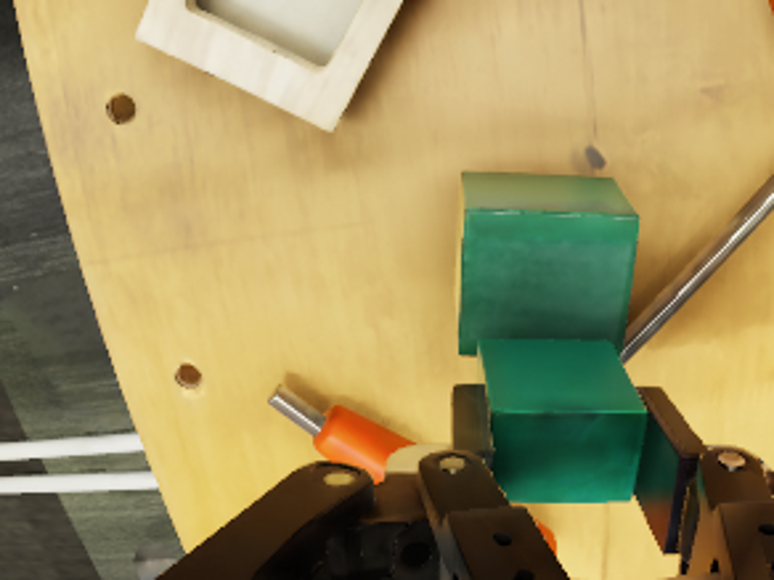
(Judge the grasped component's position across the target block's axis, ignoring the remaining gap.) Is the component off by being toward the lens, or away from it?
Away from the lens, 23 mm.
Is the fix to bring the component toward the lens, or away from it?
Toward the lens, 23 mm.
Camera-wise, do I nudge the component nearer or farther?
nearer
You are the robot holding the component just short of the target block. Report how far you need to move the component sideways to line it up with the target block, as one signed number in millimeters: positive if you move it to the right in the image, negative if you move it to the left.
+7 mm
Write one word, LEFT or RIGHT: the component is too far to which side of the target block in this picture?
LEFT
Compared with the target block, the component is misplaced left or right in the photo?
Left
